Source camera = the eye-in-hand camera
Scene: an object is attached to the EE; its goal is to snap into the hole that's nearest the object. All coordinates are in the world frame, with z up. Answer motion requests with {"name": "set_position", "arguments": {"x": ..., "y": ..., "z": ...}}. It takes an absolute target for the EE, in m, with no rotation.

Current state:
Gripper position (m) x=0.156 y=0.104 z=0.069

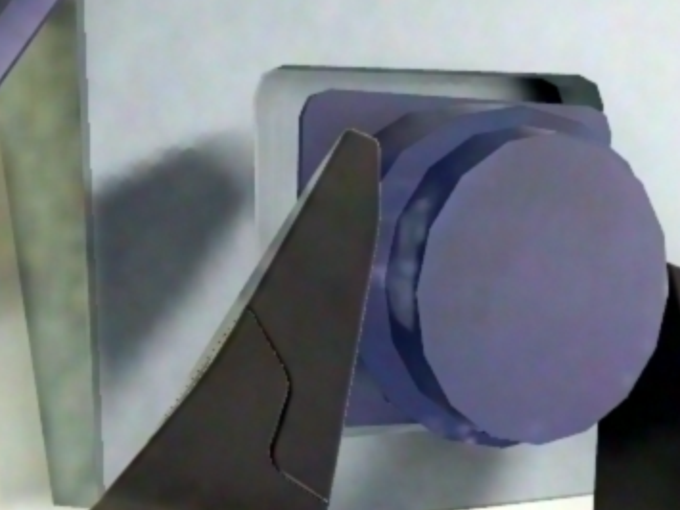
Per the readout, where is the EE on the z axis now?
0.069 m
